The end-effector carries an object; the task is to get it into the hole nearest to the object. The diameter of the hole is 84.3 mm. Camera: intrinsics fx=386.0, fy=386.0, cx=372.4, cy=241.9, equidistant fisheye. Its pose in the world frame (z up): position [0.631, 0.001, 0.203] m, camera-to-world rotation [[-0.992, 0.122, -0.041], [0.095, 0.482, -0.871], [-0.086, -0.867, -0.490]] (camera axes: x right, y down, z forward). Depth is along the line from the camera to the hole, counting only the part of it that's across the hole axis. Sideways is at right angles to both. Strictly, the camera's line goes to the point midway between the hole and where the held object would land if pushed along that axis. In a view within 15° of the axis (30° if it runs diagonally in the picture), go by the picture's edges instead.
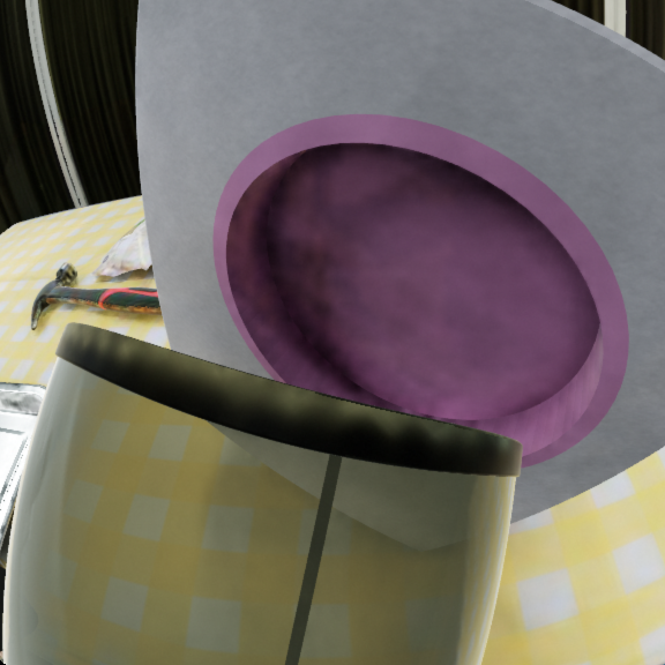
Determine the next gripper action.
Tilt the object's rear end 22° left and 19° toward the camera, pivoting on its leading end. Move the object 8 mm right and 6 mm toward the camera. Then guide it straight in.
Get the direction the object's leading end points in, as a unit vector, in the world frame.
[-0.30, -0.84, 0.45]
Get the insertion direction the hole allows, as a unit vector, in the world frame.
[-0.53, -0.85, 0.00]
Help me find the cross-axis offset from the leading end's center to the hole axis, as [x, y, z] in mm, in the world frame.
[-8.2, 5.0, 1.2]
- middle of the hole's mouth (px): x=384, y=350
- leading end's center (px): x=286, y=416
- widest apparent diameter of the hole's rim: 405 px
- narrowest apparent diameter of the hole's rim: 284 px
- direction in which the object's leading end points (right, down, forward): [0.18, -0.83, 0.53]
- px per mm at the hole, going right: 4.9
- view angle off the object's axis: 86°
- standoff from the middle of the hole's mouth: 22 mm
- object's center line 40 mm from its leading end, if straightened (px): x=148, y=584
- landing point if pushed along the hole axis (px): x=344, y=342
